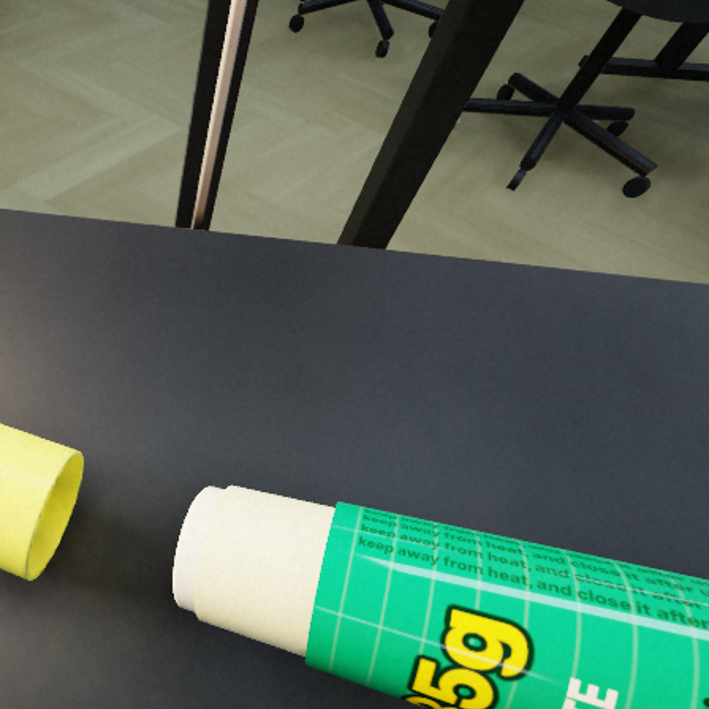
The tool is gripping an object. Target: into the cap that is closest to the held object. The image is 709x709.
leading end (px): (195, 545)
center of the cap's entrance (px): (57, 515)
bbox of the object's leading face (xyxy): [171, 486, 215, 606]
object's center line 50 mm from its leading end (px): (490, 628)
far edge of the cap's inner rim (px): (68, 518)
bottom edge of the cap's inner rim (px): (33, 575)
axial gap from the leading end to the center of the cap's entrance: 30 mm
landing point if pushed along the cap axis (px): (58, 494)
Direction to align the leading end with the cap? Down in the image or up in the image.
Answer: down
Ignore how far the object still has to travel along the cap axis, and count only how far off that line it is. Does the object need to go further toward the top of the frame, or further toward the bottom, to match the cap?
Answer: Further toward the bottom
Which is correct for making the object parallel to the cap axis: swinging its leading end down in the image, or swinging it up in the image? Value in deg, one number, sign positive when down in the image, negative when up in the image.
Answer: -4
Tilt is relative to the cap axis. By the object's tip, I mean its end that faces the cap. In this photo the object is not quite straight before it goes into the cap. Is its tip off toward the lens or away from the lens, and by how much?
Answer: Away from the lens, 19°
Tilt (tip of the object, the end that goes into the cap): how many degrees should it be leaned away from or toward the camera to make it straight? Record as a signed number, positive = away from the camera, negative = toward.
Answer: -19°
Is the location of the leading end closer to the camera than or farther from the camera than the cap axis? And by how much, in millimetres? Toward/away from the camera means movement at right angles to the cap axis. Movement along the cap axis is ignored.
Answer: closer, 6 mm
